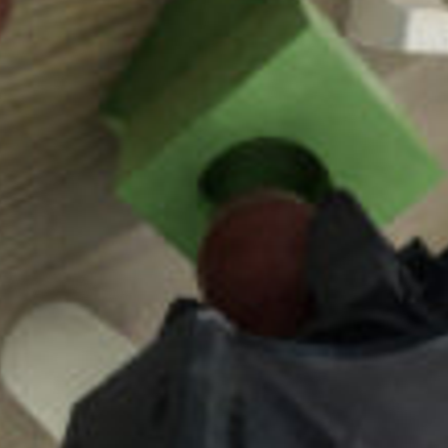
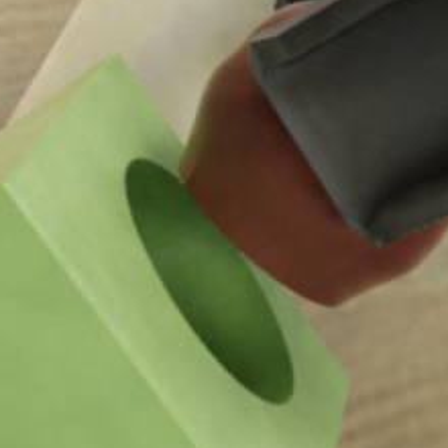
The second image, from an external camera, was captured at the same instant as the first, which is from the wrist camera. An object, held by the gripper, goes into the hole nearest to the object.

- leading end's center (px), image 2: (262, 230)
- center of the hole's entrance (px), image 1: (264, 201)
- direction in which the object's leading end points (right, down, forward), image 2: [-0.65, 0.69, 0.33]
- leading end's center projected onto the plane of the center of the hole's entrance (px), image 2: (211, 263)
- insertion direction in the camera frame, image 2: [-0.82, 0.49, 0.30]
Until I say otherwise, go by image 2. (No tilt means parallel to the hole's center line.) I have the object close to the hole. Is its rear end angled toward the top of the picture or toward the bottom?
Top
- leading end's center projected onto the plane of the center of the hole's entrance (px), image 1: (255, 213)
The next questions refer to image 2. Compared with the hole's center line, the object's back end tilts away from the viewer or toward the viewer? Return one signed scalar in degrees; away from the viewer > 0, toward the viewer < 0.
-1.1
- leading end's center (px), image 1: (257, 229)
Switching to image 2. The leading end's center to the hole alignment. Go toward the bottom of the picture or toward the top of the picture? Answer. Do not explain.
down
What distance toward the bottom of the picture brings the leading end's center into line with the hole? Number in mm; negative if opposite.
2
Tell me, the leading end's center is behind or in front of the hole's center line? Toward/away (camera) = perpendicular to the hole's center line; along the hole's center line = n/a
behind
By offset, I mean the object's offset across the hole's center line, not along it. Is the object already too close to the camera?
No
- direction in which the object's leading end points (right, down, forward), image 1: [-0.25, -0.53, 0.81]
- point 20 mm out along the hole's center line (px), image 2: (355, 189)
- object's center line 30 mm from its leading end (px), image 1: (289, 330)
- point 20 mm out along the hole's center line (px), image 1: (272, 245)
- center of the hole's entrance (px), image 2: (212, 280)
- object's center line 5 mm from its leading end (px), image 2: (290, 199)
